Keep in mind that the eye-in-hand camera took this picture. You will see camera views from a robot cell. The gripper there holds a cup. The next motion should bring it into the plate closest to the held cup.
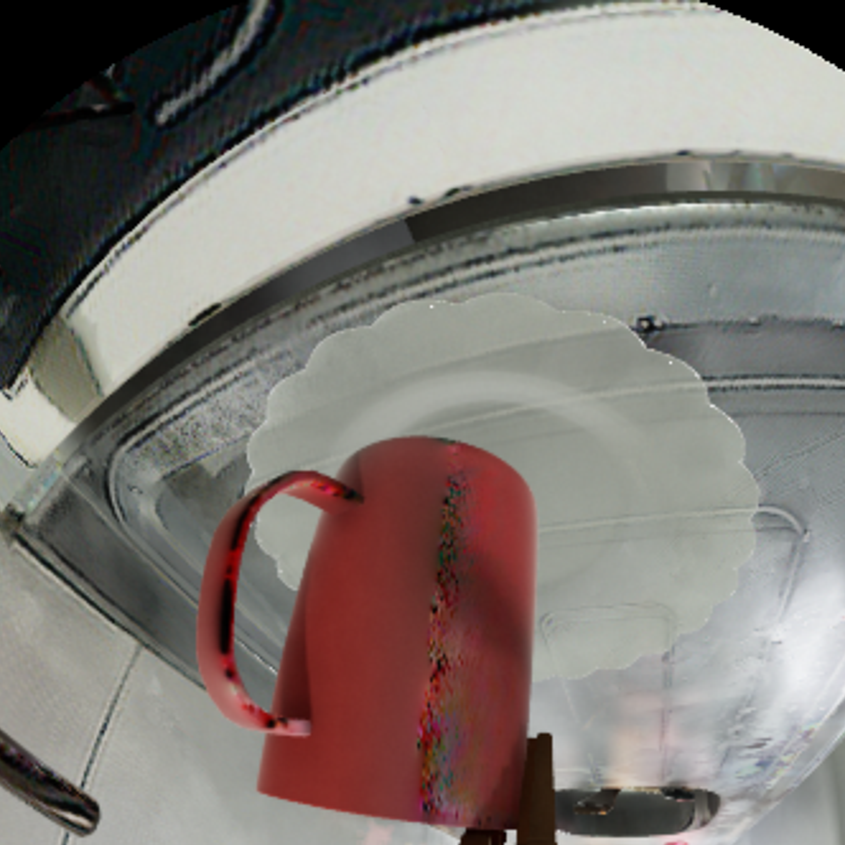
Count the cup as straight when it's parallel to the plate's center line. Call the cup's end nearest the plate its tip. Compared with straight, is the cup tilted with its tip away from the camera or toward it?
It's tilted with its tip toward the camera.
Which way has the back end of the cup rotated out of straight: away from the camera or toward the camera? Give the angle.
Away from the camera, 11°
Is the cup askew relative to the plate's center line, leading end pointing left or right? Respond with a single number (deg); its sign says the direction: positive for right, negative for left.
-2
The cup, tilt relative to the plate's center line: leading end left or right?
left
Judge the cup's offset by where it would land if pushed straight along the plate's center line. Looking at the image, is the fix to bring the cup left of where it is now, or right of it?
The fix is to bring it right.
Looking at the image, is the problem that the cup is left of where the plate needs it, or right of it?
It's left of it.
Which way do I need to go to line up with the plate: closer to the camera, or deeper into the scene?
Deeper into the scene.
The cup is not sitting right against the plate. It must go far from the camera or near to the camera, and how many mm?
Far from the camera, by 31.0 mm.
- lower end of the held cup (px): (433, 503)
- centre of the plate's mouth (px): (493, 557)
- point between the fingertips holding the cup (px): (521, 747)
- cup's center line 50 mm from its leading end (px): (411, 631)
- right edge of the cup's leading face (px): (534, 519)
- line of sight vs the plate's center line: 48°
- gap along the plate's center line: 7.4 mm
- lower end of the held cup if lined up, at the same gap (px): (491, 570)
